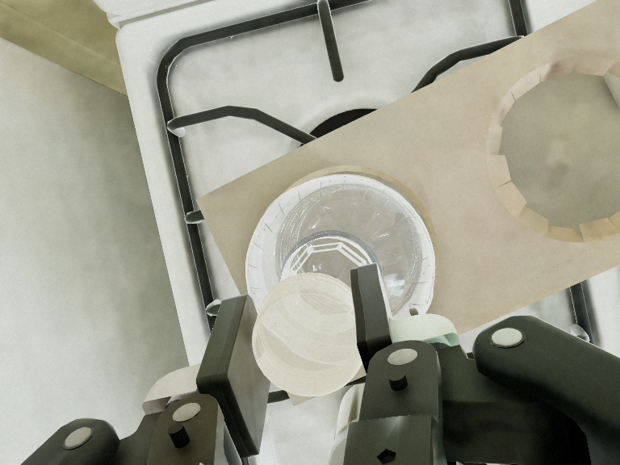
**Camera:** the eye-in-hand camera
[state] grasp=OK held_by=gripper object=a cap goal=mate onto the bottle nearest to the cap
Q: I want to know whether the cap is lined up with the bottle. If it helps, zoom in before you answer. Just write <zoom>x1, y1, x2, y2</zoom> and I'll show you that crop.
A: <zoom>170, 190, 410, 430</zoom>
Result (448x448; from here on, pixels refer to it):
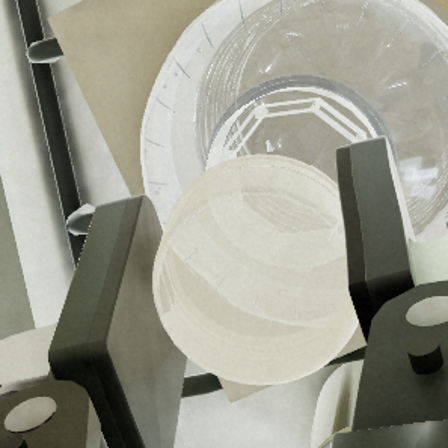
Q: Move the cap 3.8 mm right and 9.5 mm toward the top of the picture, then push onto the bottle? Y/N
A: No. Tilt the cap's tail end 2.8° left and 10.2° toward the top of the picture, pivoting on its leading end. Then make that move, and guide it straight on.
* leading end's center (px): (264, 252)
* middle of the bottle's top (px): (294, 178)
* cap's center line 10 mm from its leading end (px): (259, 280)
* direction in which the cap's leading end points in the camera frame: [0.06, -0.21, 0.98]
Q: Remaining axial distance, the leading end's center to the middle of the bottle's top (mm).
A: Can't tell exactly when looking along the axis: probably 0 to 11 mm. A look from the side would help.
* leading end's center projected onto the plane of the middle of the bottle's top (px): (267, 246)
